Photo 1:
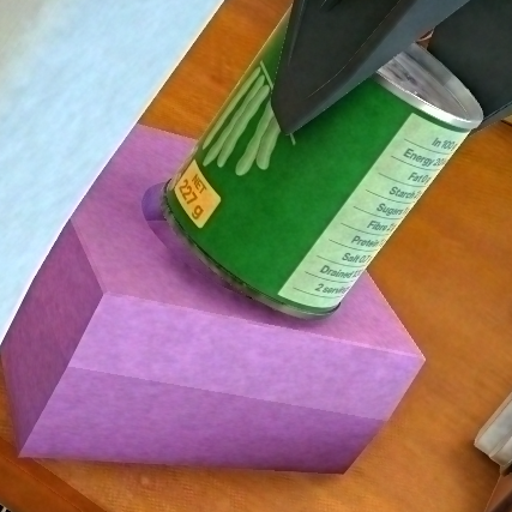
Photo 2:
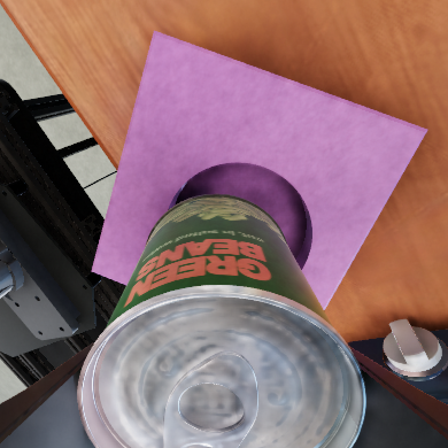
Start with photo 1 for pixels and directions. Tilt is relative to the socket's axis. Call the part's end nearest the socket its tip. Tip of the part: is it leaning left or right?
Left.
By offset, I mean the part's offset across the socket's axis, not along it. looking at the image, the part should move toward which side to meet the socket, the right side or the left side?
the left side
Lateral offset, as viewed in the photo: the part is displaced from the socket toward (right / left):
Right
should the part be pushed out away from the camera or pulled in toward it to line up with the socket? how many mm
pushed out away from the camera, 14.0 mm
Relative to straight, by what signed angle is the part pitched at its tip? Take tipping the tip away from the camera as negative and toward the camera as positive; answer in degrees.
+3°
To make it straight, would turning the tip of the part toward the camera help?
No
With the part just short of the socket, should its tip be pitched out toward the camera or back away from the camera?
Back away from the camera
